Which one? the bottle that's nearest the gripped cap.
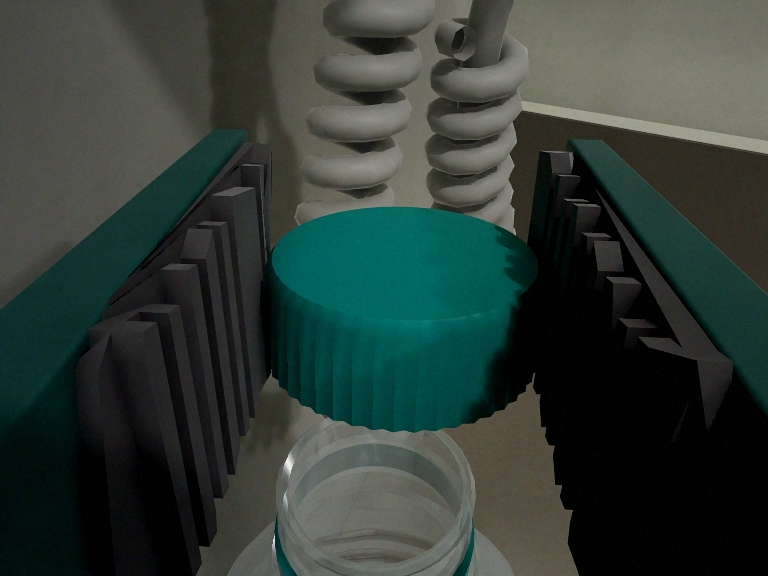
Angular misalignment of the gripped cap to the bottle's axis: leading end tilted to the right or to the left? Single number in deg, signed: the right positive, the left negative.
0.7
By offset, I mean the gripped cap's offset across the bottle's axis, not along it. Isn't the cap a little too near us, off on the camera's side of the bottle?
No
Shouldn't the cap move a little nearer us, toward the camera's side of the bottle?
Yes
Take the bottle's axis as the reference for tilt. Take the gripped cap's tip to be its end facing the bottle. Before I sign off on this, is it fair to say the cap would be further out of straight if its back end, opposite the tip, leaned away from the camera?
Yes
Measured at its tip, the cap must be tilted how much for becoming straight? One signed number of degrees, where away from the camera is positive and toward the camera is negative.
+10.9°
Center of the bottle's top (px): [376, 479]
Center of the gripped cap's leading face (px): [400, 344]
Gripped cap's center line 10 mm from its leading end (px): [403, 269]
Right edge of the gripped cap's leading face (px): [534, 349]
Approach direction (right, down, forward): [-0.03, 0.78, 0.63]
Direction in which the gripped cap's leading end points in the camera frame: [-0.02, 0.88, 0.47]
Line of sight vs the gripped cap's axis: 57.2°
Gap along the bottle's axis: 24 mm
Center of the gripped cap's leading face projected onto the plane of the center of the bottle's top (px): [393, 464]
